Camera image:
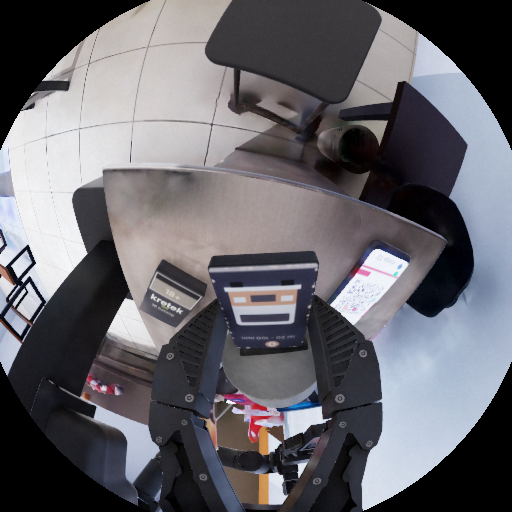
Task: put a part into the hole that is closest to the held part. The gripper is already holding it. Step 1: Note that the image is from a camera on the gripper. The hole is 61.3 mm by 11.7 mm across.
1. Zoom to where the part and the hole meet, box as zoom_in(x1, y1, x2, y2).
zoom_in(200, 230, 350, 380)
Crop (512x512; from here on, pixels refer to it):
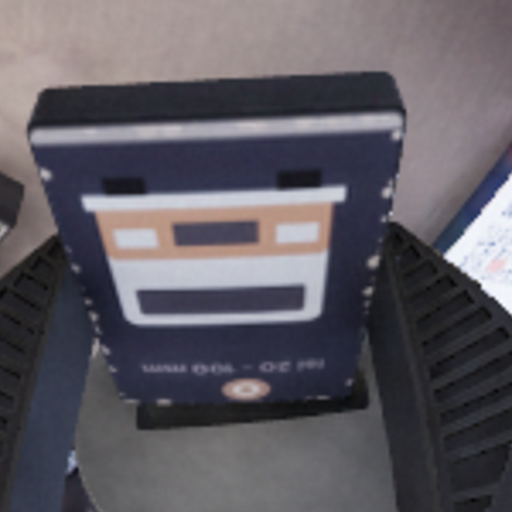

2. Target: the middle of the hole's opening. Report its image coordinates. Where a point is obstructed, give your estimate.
[250, 403]

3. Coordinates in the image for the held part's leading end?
[235, 388]

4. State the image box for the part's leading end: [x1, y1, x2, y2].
[122, 366, 350, 405]

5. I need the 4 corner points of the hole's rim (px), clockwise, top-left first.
[137, 392], [364, 369], [371, 408], [135, 430]

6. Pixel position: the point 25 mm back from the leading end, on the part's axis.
[232, 340]

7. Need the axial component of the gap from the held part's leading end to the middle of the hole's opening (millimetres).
4

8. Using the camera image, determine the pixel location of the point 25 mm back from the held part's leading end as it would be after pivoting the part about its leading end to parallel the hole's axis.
[221, 340]

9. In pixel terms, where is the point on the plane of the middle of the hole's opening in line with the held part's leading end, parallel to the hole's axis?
[237, 394]

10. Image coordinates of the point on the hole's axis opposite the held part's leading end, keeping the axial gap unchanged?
[249, 397]

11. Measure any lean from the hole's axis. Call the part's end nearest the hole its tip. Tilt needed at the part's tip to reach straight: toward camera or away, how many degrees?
Toward, 2°

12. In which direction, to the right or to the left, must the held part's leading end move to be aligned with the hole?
right

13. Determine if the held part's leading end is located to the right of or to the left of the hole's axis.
left

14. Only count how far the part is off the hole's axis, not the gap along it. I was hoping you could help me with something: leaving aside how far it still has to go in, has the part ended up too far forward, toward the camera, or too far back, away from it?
back

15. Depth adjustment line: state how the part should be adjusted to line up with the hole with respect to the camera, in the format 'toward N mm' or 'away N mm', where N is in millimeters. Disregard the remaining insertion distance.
toward 4 mm

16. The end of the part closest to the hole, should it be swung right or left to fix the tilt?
It should be swung right.

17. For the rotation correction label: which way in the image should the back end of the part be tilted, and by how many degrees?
Left, 5°

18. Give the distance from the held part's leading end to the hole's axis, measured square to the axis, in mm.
4
